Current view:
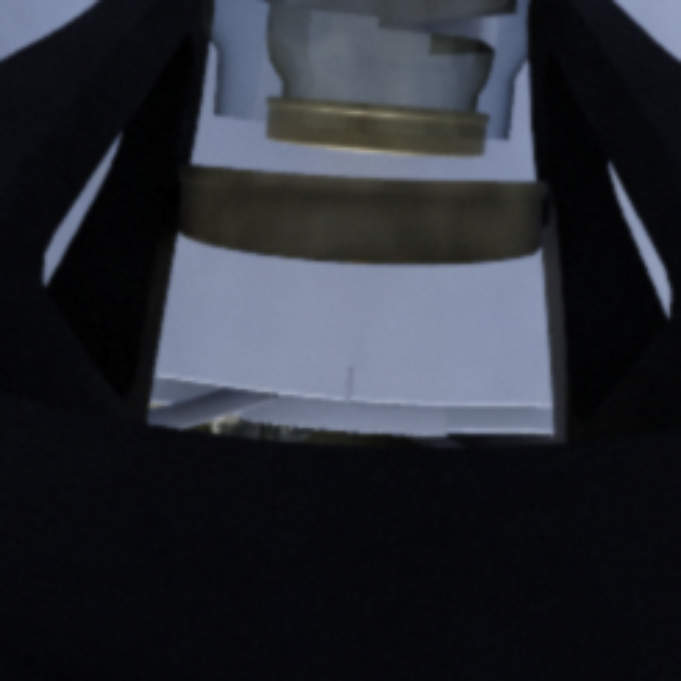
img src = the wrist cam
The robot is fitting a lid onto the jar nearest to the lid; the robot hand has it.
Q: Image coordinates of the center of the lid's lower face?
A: (362, 179)
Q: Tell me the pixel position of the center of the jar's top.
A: (361, 131)
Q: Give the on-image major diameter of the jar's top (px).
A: 296
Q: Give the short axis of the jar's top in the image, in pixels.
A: 4
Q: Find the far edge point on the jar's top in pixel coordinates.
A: (361, 131)
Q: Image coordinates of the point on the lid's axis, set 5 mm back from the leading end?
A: (360, 215)
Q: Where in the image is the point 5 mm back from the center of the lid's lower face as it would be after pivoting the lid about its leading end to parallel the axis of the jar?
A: (359, 215)
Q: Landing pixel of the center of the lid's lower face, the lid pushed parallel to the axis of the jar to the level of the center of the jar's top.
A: (366, 132)
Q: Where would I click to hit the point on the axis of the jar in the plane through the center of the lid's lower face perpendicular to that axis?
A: (357, 176)
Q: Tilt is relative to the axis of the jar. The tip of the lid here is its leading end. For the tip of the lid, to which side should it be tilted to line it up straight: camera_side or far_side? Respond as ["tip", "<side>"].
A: ["tip", "camera_side"]
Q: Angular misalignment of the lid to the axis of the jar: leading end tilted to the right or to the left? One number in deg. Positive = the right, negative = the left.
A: -2
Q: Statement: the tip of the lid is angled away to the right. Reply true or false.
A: false
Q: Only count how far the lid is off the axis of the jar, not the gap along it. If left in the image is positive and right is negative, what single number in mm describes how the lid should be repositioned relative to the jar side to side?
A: +0.7 mm
